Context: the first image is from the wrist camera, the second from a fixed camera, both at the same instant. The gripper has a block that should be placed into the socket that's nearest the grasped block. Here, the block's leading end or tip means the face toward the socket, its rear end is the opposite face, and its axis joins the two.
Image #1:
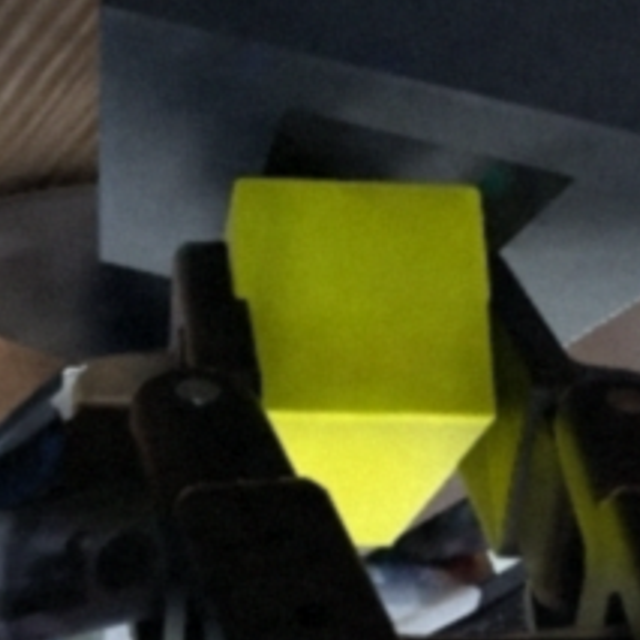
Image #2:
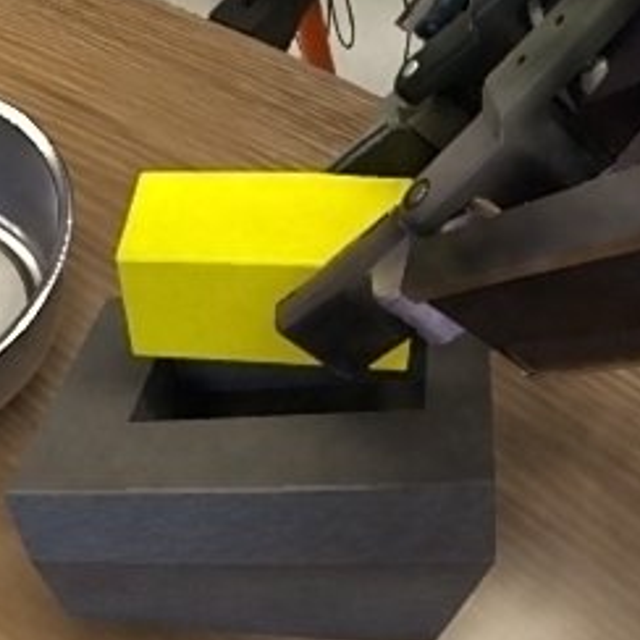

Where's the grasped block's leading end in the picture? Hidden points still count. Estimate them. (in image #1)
(319, 283)
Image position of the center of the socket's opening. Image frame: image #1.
(376, 223)
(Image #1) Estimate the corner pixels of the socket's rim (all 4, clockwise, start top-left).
(285, 107), (577, 177), (441, 306), (231, 256)
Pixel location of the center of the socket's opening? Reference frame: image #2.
(283, 368)
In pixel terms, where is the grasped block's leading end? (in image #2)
(275, 317)
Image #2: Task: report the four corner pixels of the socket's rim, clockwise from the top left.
(164, 335), (427, 316), (425, 409), (128, 422)
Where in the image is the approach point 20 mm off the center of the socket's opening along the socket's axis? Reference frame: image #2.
(267, 291)
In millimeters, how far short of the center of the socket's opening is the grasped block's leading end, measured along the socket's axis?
10 mm
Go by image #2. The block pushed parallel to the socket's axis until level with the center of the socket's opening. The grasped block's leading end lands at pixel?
(282, 353)
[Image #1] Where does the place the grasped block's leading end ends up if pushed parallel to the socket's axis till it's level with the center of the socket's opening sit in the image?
(334, 215)
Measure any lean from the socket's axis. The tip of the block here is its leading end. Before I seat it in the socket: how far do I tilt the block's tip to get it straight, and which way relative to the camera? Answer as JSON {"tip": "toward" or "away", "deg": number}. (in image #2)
{"tip": "toward", "deg": 14.3}
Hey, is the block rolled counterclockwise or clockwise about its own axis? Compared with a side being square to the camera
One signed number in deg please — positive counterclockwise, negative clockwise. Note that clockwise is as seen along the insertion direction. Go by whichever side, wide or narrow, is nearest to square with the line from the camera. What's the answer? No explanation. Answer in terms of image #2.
-7.0
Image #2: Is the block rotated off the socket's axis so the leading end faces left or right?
left
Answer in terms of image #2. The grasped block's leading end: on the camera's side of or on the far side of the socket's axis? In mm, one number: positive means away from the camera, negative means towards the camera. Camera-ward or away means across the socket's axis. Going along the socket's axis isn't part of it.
6
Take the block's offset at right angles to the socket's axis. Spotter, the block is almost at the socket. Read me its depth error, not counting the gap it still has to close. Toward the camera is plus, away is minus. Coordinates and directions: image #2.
-6 mm
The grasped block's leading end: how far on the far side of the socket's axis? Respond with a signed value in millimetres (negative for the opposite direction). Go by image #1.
0
